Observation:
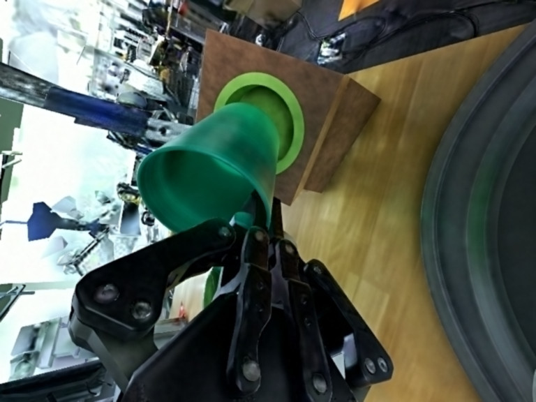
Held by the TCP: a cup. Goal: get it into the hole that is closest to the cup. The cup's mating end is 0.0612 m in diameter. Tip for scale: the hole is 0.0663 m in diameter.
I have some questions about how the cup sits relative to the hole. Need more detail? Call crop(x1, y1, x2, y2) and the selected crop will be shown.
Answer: crop(110, 10, 390, 290)
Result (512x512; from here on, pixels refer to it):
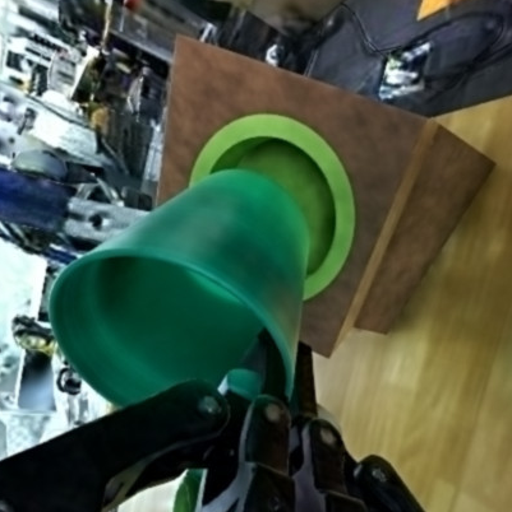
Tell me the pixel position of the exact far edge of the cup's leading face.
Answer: (196,250)
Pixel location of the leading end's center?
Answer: (247,232)
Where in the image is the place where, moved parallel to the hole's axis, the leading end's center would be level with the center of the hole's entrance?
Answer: (258,228)
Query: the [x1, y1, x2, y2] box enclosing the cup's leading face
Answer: [186, 167, 309, 285]
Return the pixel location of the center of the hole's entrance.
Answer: (265,218)
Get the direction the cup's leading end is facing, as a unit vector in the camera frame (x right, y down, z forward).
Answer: [0.21, -0.67, 0.72]
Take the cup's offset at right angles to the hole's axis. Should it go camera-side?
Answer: Yes.
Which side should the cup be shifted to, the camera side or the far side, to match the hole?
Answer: The camera side, 5 mm.
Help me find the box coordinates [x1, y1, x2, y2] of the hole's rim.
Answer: [202, 136, 335, 289]
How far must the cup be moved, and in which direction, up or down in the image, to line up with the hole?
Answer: 3 mm up
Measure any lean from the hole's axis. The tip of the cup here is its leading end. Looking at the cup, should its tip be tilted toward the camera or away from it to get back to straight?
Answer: toward
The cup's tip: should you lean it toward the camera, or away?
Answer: toward
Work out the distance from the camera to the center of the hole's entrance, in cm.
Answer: 20.2 cm
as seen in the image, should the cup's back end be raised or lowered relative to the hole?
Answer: it should be raised.
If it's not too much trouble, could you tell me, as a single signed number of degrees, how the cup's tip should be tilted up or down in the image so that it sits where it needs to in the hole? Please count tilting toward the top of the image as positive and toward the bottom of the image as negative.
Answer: -19.6°
